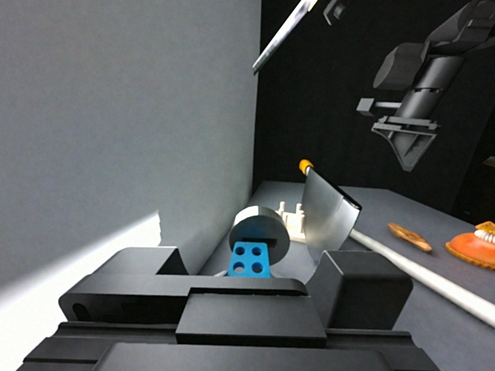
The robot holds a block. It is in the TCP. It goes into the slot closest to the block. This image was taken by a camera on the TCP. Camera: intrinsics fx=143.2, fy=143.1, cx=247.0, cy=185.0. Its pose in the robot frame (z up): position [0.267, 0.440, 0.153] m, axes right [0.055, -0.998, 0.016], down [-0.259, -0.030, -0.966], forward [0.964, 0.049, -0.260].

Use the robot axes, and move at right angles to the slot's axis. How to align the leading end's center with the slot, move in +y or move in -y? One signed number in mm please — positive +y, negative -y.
-10.6

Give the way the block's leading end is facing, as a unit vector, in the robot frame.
[0.98, -0.01, 0.18]

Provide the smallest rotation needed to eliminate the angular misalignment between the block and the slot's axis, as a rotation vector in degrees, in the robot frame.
[0, 10, 0]

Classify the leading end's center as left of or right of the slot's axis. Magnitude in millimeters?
Left, 10.6 mm

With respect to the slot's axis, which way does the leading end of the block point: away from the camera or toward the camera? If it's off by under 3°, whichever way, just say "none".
Toward
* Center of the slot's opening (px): [259, 242]
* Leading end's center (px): [250, 244]
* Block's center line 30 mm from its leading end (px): [249, 267]
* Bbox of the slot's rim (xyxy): [241, 237, 277, 247]
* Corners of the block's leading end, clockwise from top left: [235, 241], [265, 242], [265, 247], [236, 246]
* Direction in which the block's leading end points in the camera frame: [0.06, -0.42, 0.90]
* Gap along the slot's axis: 4.4 mm
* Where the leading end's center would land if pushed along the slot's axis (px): [250, 242]
